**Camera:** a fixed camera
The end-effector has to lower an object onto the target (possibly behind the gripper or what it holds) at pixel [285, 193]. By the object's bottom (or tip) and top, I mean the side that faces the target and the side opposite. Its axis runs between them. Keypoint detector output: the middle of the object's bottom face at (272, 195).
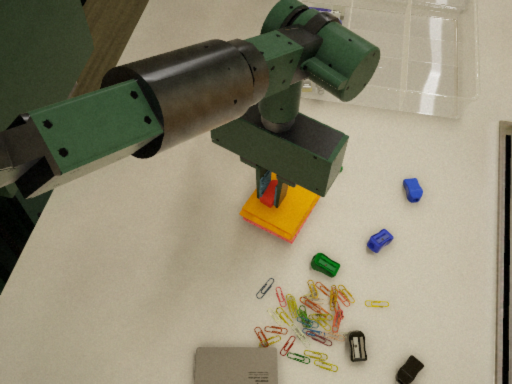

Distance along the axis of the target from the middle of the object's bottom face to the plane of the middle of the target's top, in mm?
Can't tell exactly at this size: probably 0 to 53 mm. A closer look would settle it.
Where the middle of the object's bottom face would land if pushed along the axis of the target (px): (272, 197)
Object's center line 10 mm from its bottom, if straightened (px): (272, 191)

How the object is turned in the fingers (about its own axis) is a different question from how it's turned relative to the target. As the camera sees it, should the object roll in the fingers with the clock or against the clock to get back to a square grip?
against the clock

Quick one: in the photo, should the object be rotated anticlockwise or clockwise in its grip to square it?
It should be rotated anticlockwise in its grip.

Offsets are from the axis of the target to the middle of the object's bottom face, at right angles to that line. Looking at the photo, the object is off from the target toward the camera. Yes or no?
Yes

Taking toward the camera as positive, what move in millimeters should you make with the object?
-7 mm

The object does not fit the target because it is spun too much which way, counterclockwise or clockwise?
clockwise

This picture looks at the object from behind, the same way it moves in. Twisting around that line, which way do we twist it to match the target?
Counterclockwise.

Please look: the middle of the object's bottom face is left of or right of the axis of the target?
Left

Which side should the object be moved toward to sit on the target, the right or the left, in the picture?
right
